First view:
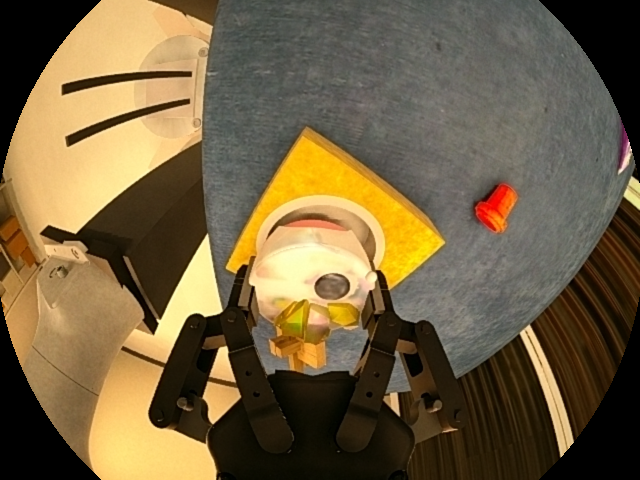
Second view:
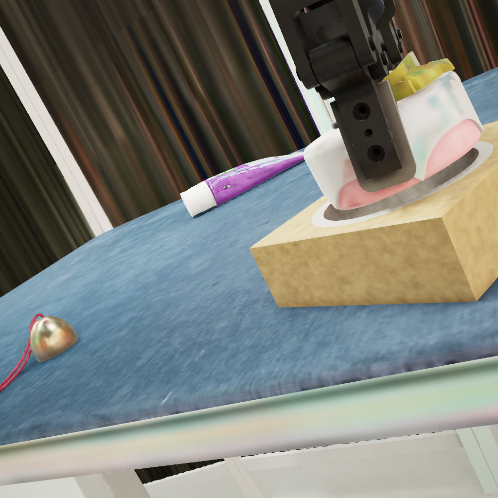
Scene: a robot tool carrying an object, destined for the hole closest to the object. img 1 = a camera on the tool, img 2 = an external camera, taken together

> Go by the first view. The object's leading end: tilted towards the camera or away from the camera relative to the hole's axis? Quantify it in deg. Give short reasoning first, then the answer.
Leading end at (311, 264)
30 mm back along its center line: (311, 300)
If it were straight, that would be at (310, 302)
The difference has a component of 2.3 px towards the camera
At about 1.08 px/mm, that's 2.3 / 1.08 = 2.1 mm
Its back end leans asin(2.1 / 30) = 4° that way, so its leading end points away from the camera
=> away, 4°
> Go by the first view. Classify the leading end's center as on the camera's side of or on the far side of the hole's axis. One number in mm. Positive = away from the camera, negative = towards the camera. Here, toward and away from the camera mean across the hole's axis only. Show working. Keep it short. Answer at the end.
The first view: leading end at (311, 264), hole at (320, 254)
The second view: leading end at (405, 172), hole at (397, 183)
Let g be the gap along the axis, d the offset away from the first view's camera, and s the offset to the right in the first view
s ≈ -5.7 mm
In the first view it looks 6.7 mm out along the axis: 0.66 g + 0.75 d + 0.02 s = 6.7
In the second view it looks 2.7 mm out along the axis: 0.98 g - 0.02 d + 0.22 s = 2.7
Solving: g = 4.1 mm, d = 5.4 mm
=> 5.4
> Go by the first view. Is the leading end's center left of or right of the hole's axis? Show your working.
Leading end at (311, 264), hole at (320, 254)
Gap along the axis ≈ 4.2 mm
Pushed straight in, it lands at (311, 260)
Its miss has a component of 8.8 px left
Scale that way ≈ 1.54 px/mm
Offset = 8.8 / 1.54 = 5.7 mm
=> left
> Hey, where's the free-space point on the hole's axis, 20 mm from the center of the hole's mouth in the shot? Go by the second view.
(380, 142)
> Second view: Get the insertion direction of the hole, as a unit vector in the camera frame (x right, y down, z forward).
[0.43, 0.87, 0.22]
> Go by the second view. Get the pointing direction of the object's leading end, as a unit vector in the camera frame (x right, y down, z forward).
[0.49, 0.86, 0.17]
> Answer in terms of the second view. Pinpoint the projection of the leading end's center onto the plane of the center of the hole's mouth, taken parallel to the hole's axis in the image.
(409, 181)
